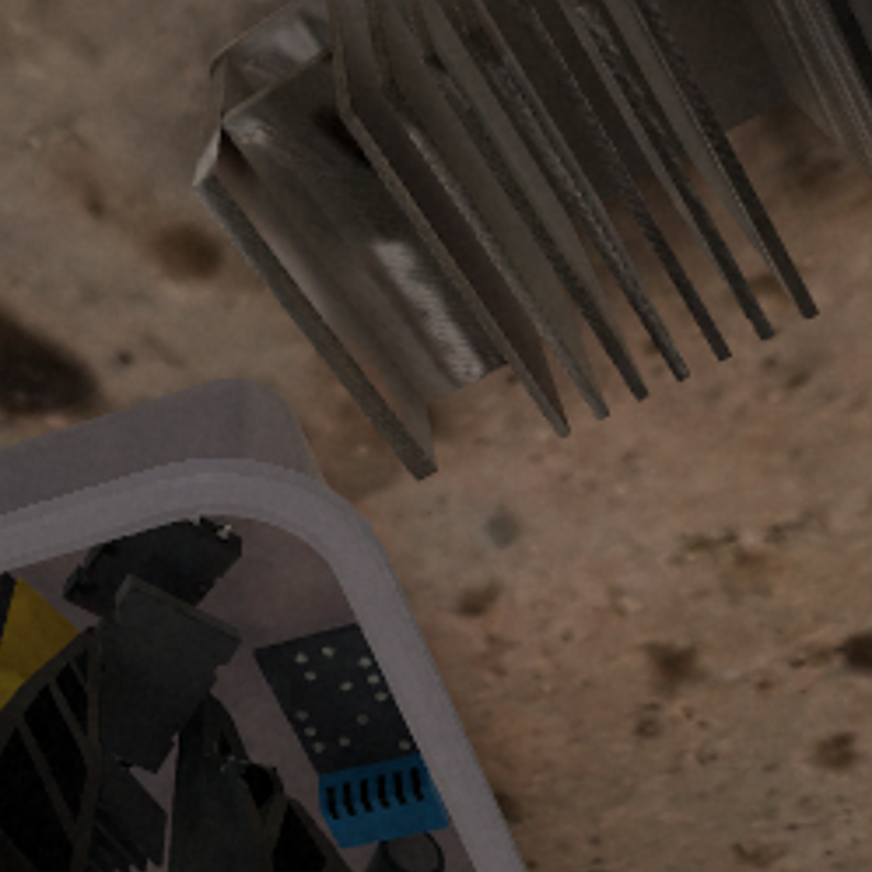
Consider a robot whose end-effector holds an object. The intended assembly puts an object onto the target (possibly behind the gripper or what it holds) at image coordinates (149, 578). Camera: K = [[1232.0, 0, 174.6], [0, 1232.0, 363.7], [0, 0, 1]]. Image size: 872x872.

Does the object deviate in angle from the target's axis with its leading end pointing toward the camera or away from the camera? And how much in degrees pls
18.8 deg away
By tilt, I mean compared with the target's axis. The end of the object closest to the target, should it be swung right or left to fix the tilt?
It should be swung right.
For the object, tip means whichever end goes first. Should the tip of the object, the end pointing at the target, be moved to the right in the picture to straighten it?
Yes
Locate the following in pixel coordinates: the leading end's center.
[140, 667]
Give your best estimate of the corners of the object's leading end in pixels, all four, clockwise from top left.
[128, 572], [237, 627], [152, 758], [44, 707]
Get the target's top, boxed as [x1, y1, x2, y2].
[60, 501, 242, 649]
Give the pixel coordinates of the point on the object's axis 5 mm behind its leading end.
[144, 683]
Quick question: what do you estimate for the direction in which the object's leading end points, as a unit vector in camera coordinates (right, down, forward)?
[-0.12, -0.25, 0.96]
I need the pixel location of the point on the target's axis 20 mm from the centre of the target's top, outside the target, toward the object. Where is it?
[138, 668]
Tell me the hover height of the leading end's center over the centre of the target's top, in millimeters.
18.2
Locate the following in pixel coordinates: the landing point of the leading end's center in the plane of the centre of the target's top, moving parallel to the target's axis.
[151, 586]
